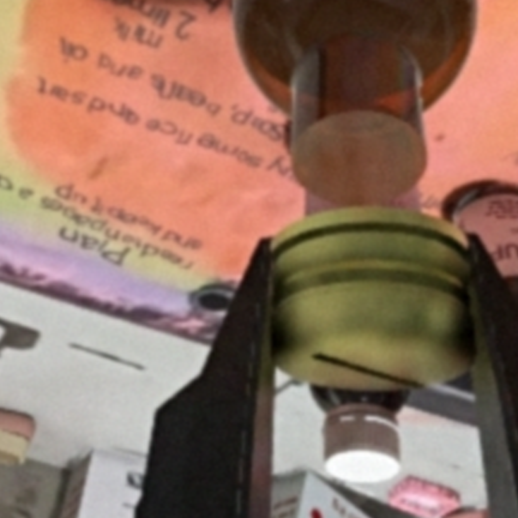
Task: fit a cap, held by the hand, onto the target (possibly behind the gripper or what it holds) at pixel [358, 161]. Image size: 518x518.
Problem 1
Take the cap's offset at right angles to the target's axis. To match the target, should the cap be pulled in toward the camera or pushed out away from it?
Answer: Pulled in

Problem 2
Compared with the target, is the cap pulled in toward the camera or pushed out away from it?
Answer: Pushed out

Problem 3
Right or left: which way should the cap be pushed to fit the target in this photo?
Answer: It should be pushed to the left.

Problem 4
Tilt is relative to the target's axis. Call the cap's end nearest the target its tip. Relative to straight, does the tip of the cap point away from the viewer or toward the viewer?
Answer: toward

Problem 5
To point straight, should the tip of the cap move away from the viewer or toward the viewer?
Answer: away

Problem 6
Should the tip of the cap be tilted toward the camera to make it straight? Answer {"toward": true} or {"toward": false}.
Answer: {"toward": false}
